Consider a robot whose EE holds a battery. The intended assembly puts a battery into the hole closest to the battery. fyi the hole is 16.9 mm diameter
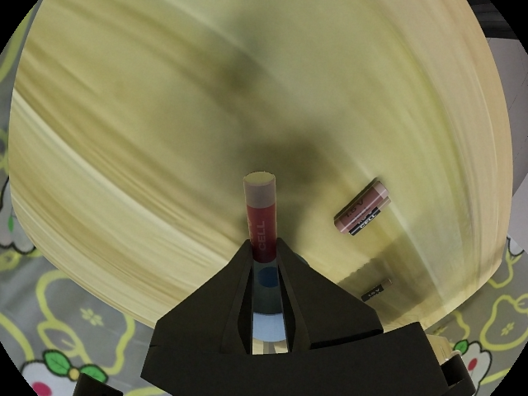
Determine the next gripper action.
Move the battery 2.8 mm right and 2.8 mm closer to the camera. Then slide it straight in.
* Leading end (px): (264,256)
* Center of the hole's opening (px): (270,276)
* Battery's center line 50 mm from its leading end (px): (259,178)
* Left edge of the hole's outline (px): (256,277)
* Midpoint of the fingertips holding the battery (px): (264,246)
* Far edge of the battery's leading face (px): (264,247)
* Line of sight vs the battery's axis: 43°
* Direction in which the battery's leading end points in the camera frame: [0.05, 0.85, 0.52]
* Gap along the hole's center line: 16.7 mm
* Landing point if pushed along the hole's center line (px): (265,273)
